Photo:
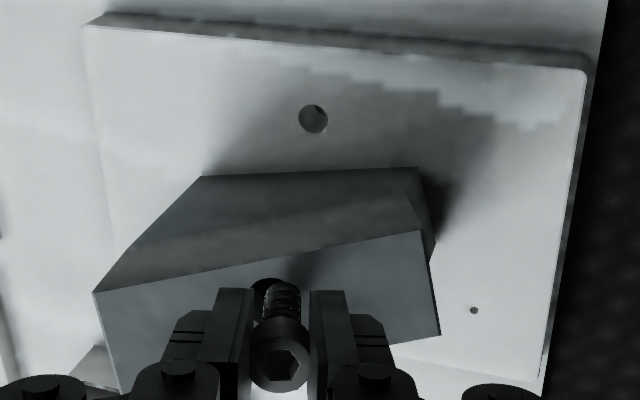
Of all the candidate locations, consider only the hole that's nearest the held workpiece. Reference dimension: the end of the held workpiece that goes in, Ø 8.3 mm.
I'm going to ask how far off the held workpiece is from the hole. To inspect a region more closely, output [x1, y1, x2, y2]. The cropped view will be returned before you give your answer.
[180, 220, 360, 400]
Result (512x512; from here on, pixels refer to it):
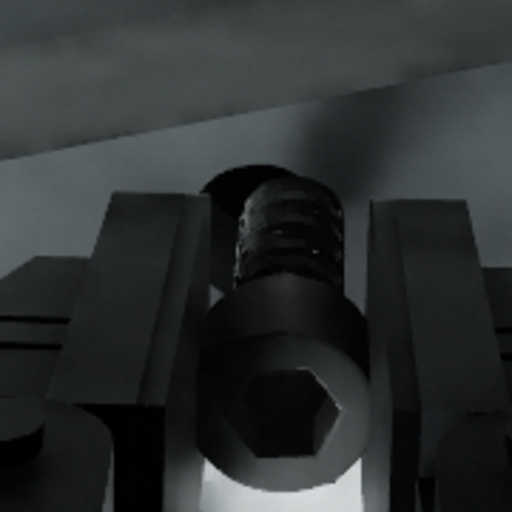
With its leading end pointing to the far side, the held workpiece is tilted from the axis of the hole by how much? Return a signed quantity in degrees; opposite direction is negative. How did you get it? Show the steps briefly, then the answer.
If it were straight, the held workpiece would be seen about 20° from end-on
It's seen about 27° from end-on
Its rear end leans 27 - 20 = 7° to the far side, so its leading end points to the near side
Final answer: -7
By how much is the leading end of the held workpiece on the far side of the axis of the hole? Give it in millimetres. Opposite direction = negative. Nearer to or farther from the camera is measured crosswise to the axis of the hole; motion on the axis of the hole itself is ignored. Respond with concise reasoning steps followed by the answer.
Leading end at [292, 219], hole at [259, 233]
Gap along the axis ≈ 3.4 mm
Pushed straight in, it lands at [294, 205]
Its miss has a component of 32.6 px to the near side
Scale that way ≈ 11.65 px/mm
Offset = 32.6 / 11.65 = 2.8 mm
Final answer: -2.8
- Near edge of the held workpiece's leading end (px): [299, 172]
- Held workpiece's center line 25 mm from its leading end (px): [283, 388]
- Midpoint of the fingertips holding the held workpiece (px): [284, 364]
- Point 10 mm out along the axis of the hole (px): [251, 280]
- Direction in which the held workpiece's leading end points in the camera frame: [-0.02, -0.35, 0.94]
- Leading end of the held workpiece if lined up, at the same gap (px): [256, 248]
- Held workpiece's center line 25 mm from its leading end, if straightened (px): [278, 347]
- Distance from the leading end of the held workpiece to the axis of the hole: 3.8 mm
